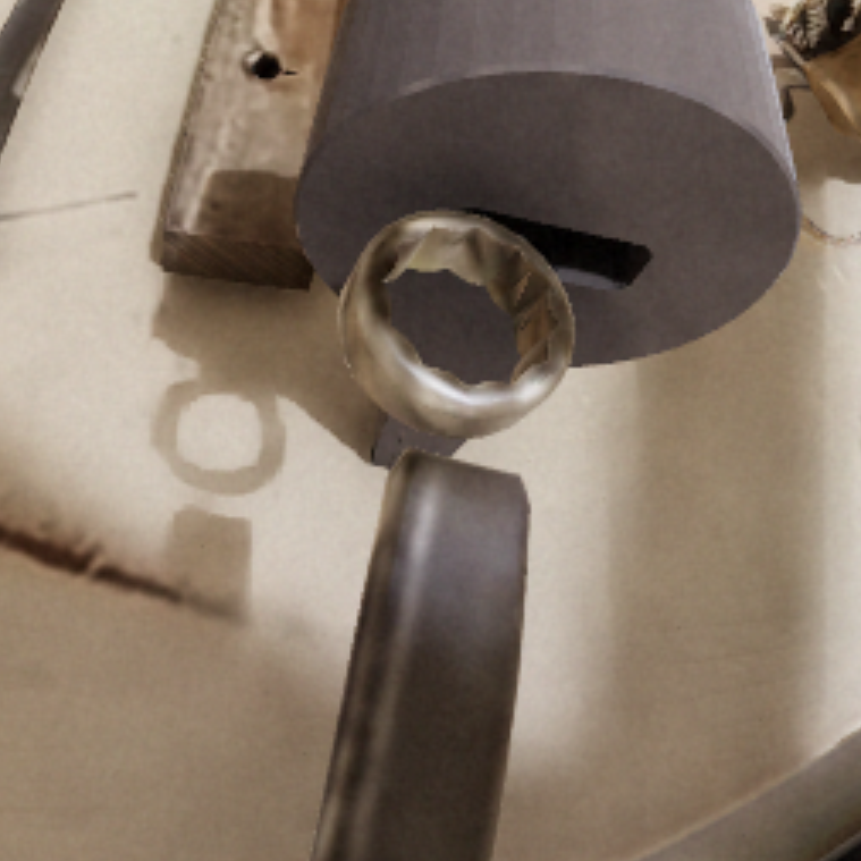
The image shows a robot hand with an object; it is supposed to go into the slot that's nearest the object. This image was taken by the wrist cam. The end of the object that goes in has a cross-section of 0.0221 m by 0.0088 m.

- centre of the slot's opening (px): (546, 252)
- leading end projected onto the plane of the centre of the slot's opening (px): (476, 191)
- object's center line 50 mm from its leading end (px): (379, 734)

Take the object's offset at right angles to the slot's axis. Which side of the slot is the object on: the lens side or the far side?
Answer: the lens side
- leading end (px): (473, 231)

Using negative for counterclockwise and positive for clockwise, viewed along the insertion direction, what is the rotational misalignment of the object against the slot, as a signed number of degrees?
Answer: +5°
